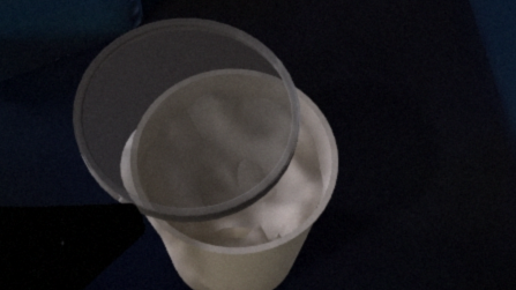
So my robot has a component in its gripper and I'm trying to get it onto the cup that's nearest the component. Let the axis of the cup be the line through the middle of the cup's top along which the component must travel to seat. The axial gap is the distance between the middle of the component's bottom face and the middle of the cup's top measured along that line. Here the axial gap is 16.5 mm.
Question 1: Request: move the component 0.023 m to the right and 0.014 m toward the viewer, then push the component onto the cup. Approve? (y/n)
Yes. It's already straight, so go ahead.
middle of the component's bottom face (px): (189, 119)
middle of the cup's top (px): (235, 155)
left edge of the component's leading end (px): (76, 121)
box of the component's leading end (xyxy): [76, 28, 298, 222]
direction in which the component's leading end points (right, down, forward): [-0.09, 0.36, 0.93]
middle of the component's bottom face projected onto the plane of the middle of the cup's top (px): (191, 135)
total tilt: 2 degrees
